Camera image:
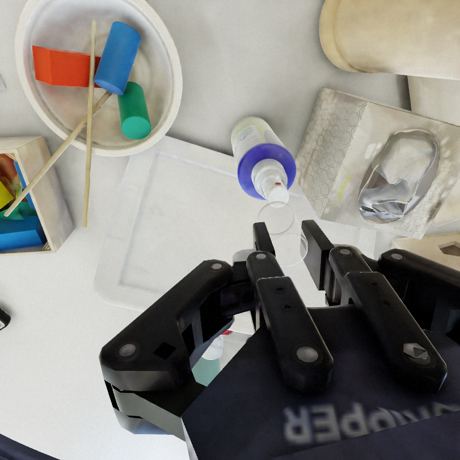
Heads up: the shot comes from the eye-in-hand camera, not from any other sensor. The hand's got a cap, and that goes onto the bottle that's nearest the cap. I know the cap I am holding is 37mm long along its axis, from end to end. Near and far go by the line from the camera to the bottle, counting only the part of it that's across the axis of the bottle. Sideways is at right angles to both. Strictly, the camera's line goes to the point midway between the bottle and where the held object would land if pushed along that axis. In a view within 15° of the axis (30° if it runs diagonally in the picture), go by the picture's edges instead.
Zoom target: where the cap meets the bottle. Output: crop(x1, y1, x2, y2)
crop(220, 170, 340, 290)
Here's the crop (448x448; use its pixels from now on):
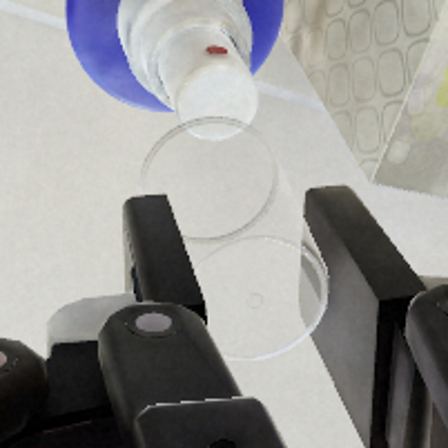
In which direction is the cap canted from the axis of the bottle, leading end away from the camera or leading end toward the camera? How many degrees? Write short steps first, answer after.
If it were straight, the cap would be seen about 29° from end-on
It's seen about 28° from end-on
Its tail end leans 29 - 28 = 1° toward the camera, so its leading end points away from the camera
=> 1° away
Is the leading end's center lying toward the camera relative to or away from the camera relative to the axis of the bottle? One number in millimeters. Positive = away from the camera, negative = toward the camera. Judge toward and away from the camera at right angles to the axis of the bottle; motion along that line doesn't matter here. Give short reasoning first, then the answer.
Leading end at (208, 181), bottle at (217, 103)
Gap along the axis ≈ 33.2 mm
Pushed straight on, it lands at (179, 101)
Its miss has a component of 16.8 px toward the camera
Scale that way ≈ 4.79 px/mm
Offset = 16.8 / 4.79 = 3.5 mm
=> -3.5
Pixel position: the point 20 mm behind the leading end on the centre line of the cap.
(231, 240)
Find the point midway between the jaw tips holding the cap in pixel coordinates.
(234, 245)
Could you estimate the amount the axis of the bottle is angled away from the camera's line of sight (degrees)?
26
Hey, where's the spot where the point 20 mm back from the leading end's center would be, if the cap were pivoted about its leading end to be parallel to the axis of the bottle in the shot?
(231, 242)
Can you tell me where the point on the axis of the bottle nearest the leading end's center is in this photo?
(253, 183)
